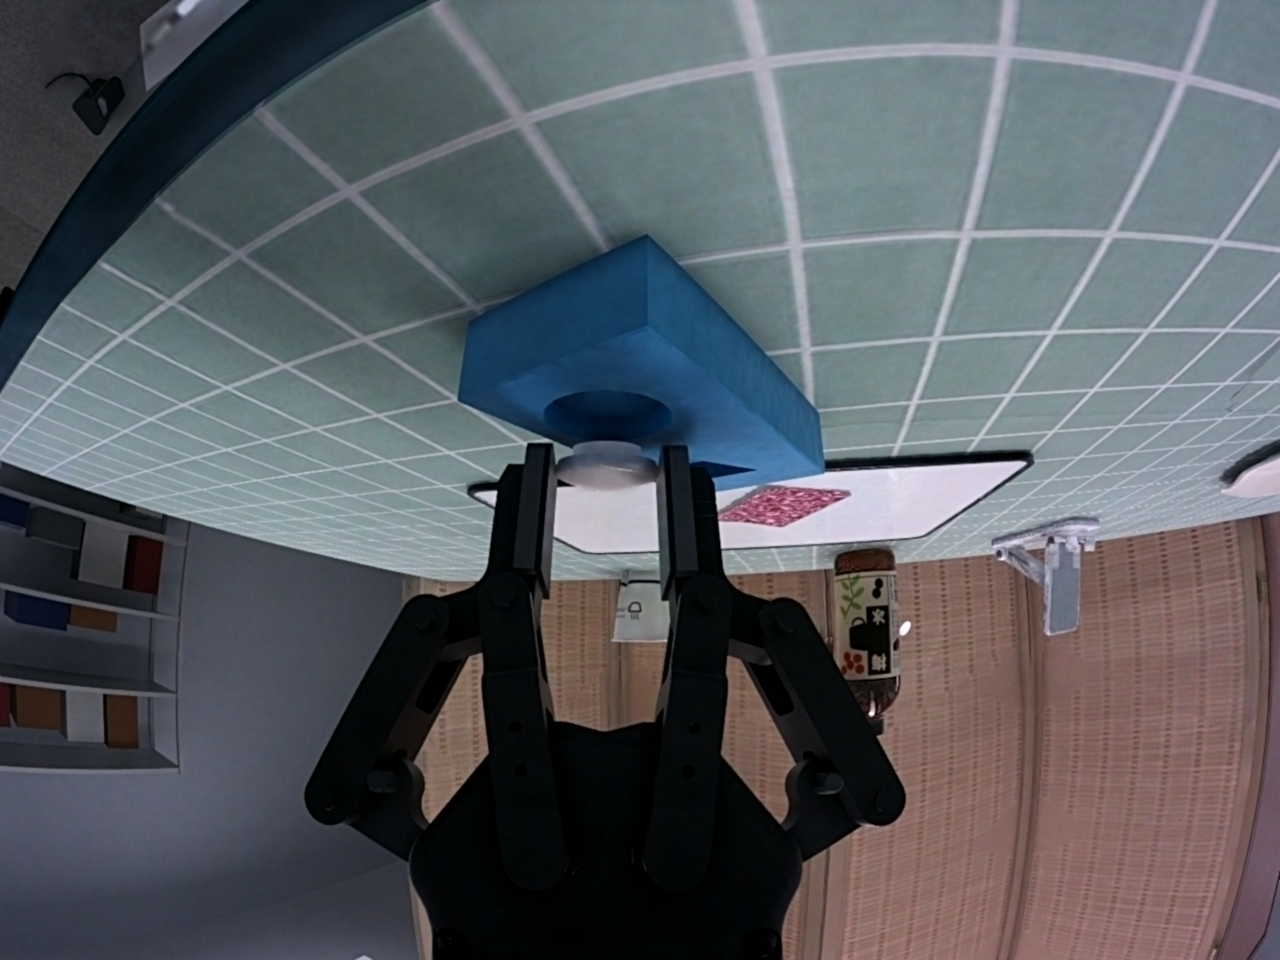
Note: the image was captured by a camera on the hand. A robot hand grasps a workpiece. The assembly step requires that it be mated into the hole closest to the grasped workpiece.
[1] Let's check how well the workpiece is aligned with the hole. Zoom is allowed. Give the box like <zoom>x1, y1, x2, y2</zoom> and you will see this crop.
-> <zoom>460, 330, 690, 560</zoom>
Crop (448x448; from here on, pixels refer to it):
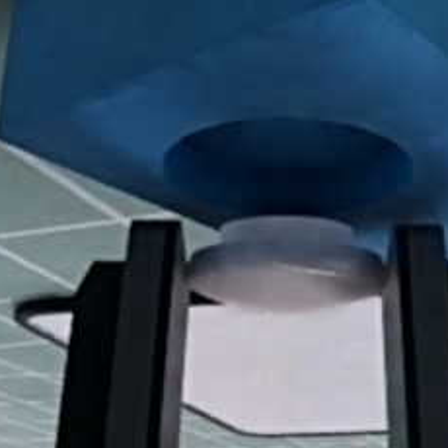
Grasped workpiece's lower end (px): (286, 230)
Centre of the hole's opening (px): (287, 171)
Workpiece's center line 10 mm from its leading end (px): (285, 299)
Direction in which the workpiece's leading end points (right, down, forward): [0.00, -0.99, 0.15]
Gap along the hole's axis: 2.4 mm
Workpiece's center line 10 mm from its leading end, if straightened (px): (285, 297)
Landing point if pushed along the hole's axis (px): (286, 215)
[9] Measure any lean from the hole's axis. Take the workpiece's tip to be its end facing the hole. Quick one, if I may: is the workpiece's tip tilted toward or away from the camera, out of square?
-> Toward
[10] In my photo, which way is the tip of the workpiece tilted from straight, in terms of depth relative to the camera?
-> Toward the camera
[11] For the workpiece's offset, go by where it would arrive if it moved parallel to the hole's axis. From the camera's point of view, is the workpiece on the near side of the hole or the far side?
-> The far side.
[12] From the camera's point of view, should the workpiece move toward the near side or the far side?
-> Toward the near side.
